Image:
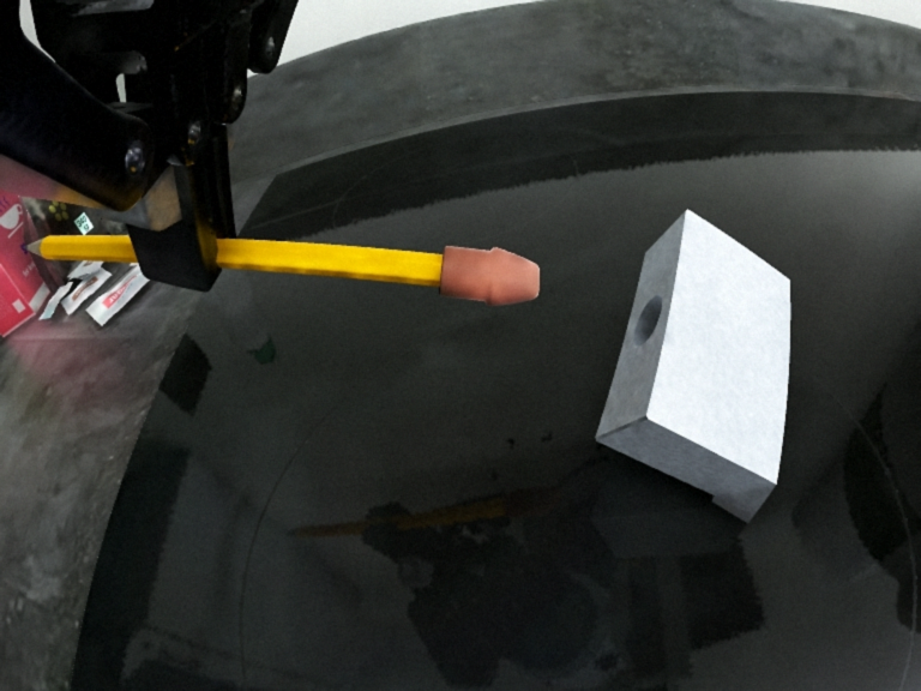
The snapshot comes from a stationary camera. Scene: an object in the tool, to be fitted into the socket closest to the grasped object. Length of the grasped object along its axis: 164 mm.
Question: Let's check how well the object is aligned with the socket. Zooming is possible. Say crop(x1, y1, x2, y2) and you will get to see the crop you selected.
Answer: crop(350, 50, 800, 500)
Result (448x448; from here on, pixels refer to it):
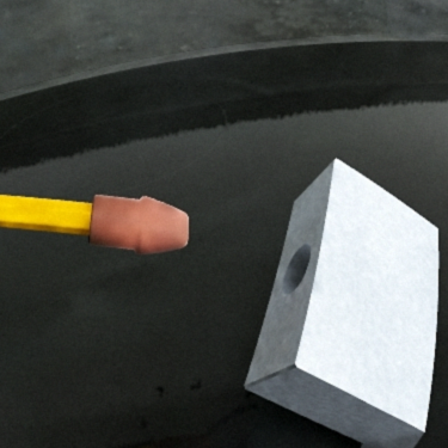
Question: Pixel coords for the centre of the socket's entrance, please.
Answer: (296, 269)
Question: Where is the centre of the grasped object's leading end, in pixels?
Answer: (187, 230)
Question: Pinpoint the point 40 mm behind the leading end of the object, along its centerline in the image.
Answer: (16, 212)
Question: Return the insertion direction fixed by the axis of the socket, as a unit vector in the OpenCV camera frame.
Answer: [0.90, 0.44, 0.02]
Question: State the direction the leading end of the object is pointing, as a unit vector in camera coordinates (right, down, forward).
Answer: [0.99, 0.11, 0.02]
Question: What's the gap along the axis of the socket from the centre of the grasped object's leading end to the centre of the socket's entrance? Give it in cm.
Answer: 2.9 cm
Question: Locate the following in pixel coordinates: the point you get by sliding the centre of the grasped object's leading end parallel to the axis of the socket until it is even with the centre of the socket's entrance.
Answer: (292, 286)
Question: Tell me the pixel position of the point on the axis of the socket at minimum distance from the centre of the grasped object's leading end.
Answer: (193, 214)
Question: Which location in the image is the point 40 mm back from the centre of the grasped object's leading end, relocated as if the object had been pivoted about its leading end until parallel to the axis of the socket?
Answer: (34, 157)
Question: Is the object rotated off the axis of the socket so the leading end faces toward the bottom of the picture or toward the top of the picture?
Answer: Up
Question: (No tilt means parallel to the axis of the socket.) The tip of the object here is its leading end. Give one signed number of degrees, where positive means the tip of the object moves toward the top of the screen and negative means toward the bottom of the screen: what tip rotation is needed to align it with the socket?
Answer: -19
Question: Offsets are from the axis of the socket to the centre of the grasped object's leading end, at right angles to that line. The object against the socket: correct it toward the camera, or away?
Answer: away
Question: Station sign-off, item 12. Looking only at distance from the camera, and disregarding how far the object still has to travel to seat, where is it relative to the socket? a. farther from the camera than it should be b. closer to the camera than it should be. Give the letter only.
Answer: b
